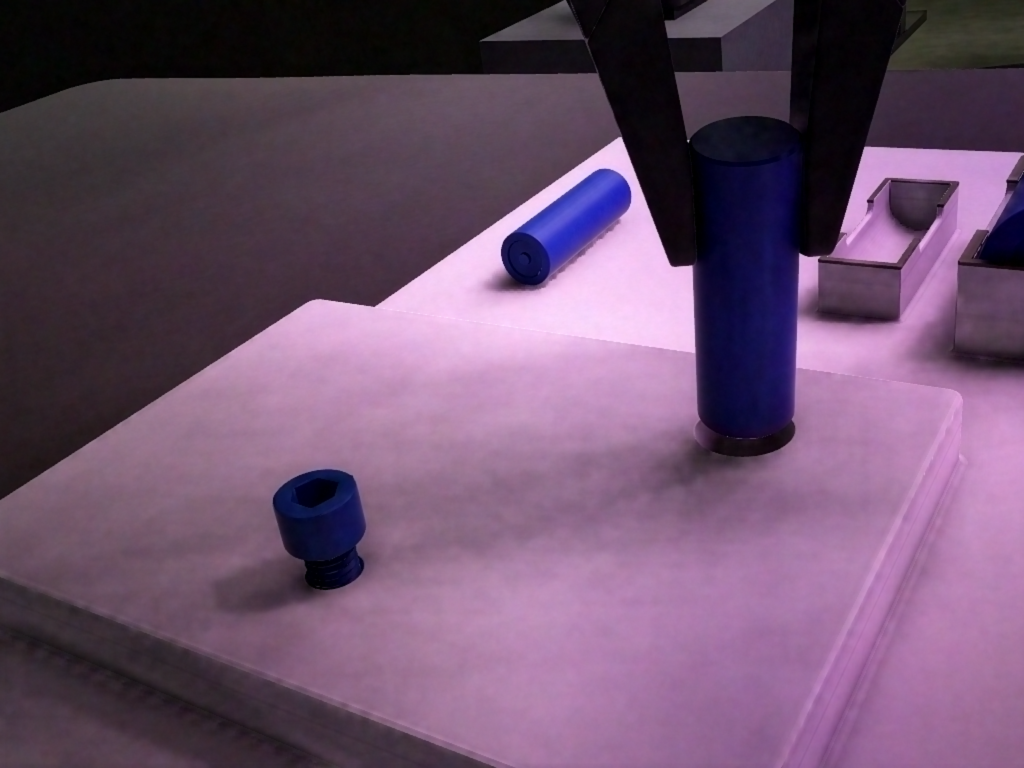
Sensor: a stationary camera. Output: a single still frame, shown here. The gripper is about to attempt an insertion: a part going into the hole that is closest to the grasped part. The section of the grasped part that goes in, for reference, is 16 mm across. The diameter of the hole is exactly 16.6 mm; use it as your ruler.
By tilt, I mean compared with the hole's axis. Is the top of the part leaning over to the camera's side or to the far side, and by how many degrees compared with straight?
To the camera's side, 8 degrees.
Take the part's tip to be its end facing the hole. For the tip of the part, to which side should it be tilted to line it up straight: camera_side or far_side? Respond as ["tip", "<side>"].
["tip", "camera_side"]
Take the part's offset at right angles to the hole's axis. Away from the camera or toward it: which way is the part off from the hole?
toward
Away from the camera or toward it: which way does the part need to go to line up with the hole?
away
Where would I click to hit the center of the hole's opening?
(744, 429)
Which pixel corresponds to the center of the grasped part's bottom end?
(745, 410)
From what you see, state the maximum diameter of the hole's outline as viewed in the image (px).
99
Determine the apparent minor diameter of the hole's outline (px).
51
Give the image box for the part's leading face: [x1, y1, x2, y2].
[697, 382, 794, 441]
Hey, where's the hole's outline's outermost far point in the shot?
(743, 404)
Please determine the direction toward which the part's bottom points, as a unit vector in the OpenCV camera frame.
[0.13, 0.80, 0.59]
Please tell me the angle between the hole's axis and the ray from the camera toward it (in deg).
58
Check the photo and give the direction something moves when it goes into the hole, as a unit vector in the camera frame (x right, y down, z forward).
[0.14, 0.87, 0.47]
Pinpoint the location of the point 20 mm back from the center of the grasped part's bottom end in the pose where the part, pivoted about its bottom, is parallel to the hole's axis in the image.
(740, 302)
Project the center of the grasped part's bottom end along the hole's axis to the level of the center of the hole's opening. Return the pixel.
(746, 436)
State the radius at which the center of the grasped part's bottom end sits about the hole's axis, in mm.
2.4
